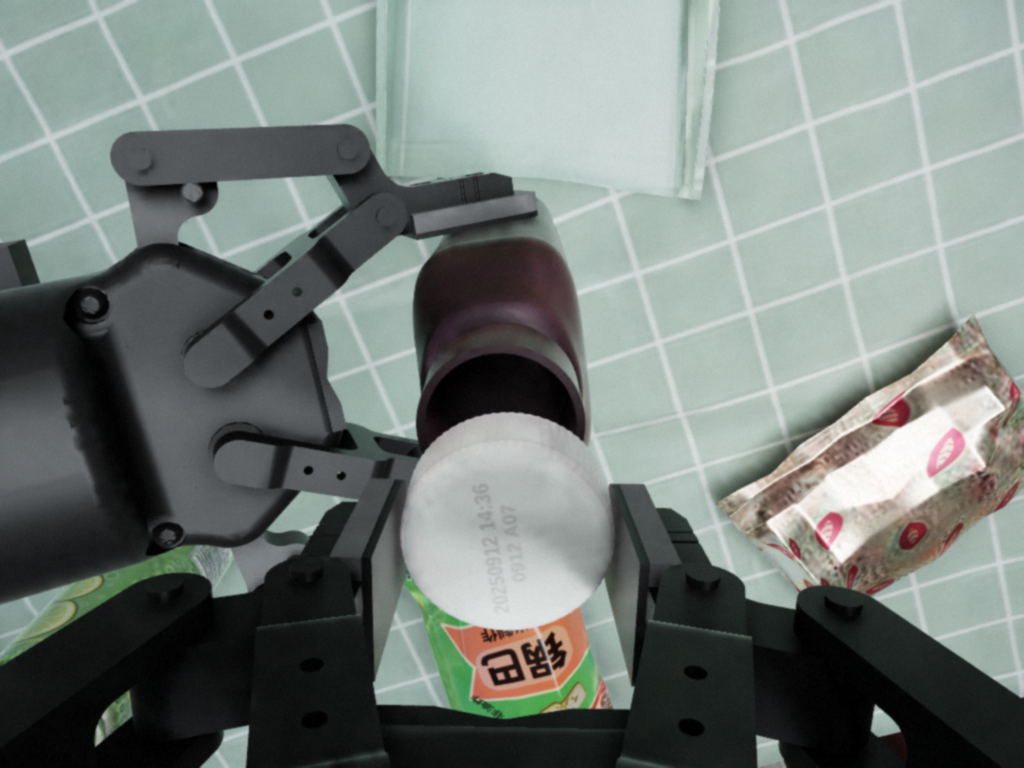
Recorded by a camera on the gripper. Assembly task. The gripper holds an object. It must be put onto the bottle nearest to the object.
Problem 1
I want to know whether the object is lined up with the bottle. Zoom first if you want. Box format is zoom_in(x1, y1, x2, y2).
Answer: zoom_in(330, 260, 810, 740)
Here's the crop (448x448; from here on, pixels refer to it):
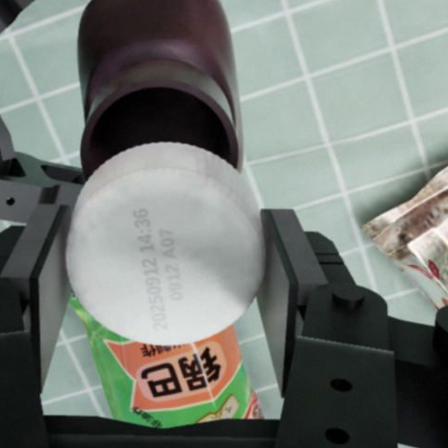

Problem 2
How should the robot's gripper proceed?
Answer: Move the object 2.0 mm to the left and 16.0 mm nearer to the camera. Then guide it straight on.
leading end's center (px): (166, 227)
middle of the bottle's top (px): (159, 154)
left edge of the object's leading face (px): (73, 225)
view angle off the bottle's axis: 22 degrees
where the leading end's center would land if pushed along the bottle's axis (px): (166, 220)
